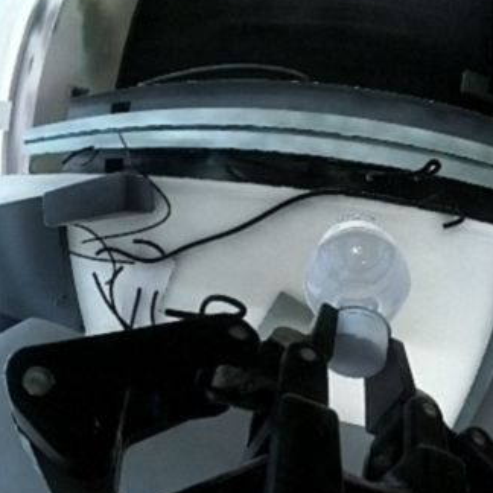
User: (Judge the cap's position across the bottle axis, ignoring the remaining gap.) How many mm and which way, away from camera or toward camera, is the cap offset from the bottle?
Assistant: 1.6 mm toward the camera.

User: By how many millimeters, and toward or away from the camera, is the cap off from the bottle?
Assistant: 1.6 mm toward the camera.

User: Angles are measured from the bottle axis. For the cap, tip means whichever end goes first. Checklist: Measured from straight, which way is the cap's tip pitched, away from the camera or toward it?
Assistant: The tip is pitched 16° toward the camera.

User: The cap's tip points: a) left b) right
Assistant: b
